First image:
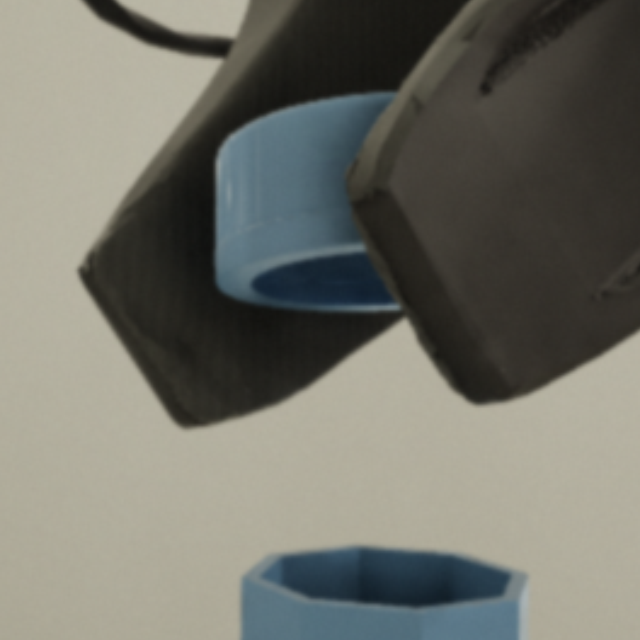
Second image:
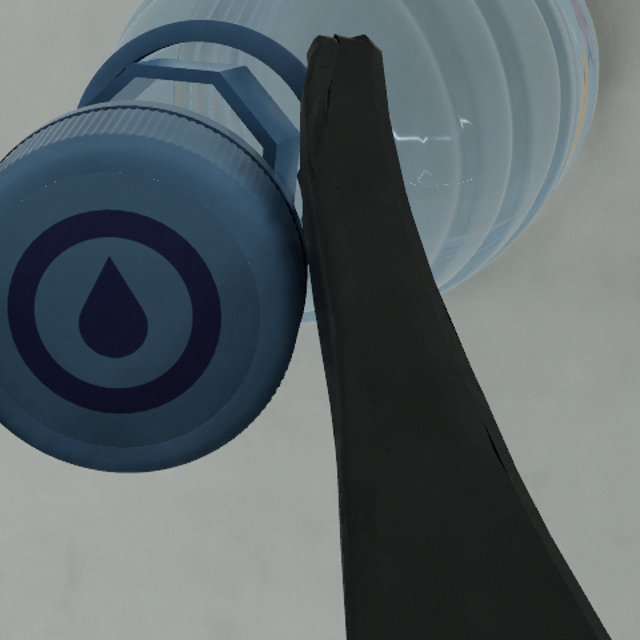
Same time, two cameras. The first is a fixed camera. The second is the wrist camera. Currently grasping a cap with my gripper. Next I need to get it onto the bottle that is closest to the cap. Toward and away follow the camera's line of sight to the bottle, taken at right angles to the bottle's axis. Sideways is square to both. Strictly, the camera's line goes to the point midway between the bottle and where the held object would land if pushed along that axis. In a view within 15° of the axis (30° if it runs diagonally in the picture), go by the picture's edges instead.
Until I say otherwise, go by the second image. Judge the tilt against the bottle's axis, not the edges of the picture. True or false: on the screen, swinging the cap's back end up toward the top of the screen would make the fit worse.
False
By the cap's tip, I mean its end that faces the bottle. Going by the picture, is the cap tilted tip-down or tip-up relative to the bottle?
tip-up
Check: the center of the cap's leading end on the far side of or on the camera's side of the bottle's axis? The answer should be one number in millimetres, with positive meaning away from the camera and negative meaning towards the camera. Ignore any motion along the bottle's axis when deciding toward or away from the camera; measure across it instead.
-3
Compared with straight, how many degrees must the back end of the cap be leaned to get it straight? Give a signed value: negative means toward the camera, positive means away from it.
+8.7°
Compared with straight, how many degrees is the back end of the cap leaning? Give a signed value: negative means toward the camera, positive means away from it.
-8.7°
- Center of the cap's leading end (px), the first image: (386, 280)
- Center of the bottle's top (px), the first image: (385, 575)
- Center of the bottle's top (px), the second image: (165, 176)
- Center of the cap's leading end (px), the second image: (134, 266)
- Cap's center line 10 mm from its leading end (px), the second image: (118, 301)
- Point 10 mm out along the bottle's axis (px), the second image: (132, 188)
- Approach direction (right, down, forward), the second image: [0.44, -0.19, 0.88]
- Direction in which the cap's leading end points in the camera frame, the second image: [0.23, -0.30, 0.92]
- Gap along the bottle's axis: 26 mm
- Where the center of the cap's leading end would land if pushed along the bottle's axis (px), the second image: (219, 223)
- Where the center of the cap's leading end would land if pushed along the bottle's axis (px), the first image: (382, 556)
